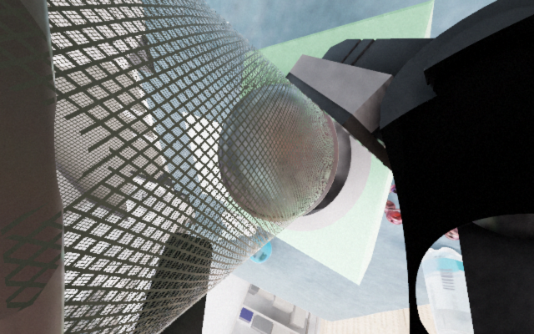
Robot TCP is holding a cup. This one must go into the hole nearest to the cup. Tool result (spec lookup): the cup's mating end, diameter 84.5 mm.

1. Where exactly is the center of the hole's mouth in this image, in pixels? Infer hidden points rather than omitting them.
(287, 156)

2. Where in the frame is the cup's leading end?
(268, 154)

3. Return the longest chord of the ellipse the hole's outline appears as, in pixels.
122 px

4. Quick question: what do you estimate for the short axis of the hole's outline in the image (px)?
104 px

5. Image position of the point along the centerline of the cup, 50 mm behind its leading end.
(203, 152)

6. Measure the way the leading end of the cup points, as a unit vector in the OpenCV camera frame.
[0.51, -0.05, 0.86]

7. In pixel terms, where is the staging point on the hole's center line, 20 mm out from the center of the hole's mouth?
(269, 155)

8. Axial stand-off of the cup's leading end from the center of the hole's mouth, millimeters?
20.9 mm

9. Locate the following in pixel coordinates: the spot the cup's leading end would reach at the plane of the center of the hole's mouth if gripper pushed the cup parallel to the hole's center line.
(286, 155)

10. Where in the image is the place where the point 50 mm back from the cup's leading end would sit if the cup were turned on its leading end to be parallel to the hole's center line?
(191, 150)

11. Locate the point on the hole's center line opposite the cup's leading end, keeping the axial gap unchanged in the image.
(269, 155)

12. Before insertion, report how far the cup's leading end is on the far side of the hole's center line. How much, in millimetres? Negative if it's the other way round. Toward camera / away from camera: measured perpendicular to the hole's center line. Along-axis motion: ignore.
0.8

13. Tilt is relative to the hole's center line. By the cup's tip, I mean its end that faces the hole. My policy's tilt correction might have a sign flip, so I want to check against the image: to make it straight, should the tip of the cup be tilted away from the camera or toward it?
The tip should be tilted toward the camera.

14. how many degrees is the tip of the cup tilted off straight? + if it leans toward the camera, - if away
-9°

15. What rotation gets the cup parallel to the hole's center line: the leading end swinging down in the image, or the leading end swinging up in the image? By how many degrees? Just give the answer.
down, 1°

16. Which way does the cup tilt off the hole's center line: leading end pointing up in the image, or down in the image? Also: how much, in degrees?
up, 1°

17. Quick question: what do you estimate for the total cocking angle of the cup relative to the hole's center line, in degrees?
9°
